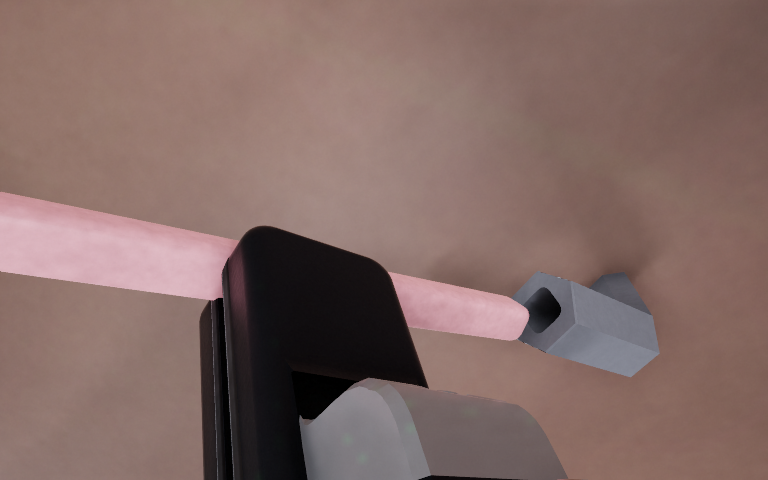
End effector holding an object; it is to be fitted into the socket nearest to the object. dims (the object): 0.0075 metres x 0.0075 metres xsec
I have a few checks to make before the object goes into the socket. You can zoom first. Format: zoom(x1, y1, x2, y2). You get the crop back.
zoom(420, 250, 630, 460)
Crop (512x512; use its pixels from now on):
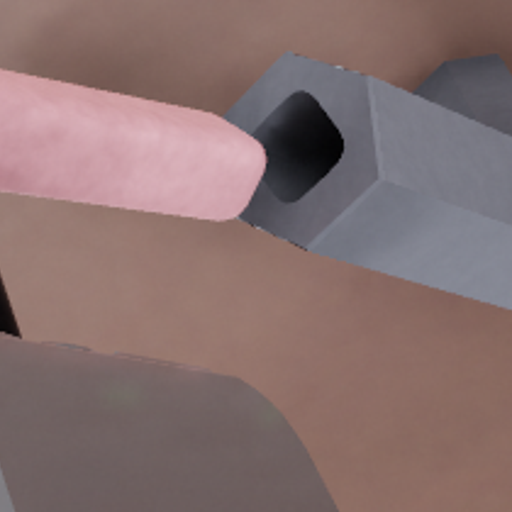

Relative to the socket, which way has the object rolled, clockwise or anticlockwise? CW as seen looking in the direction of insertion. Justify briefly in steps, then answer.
Across its leading end, its midline runs from (215, 206) to (251, 132)
Matched to the socket, that would run from (206, 196) to (260, 141)
So it's rolled about 20° anticlockwise
Answer: anticlockwise

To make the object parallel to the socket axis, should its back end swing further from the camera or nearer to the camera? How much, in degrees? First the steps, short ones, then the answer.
If it were straight, the object would be seen about 40° from end-on
It's seen about 35° from end-on
Its back end leans 40 - 35 = 5° nearer to the camera, so its leading end points further from the camera
Answer: further, 5 degrees

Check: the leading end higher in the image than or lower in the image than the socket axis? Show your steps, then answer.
Leading end at (233, 169), socket at (294, 146)
Gap along the axis ≈ 6.0 mm
Pushed straight in, it lands at (278, 184)
Its miss has a component of 40.7 px toward the bottom of the picture
Scale that way ≈ 11.75 px/mm
Offset = 40.7 / 11.75 = 3.5 mm
Answer: lower
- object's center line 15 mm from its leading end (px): (115, 149)
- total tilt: 7 degrees
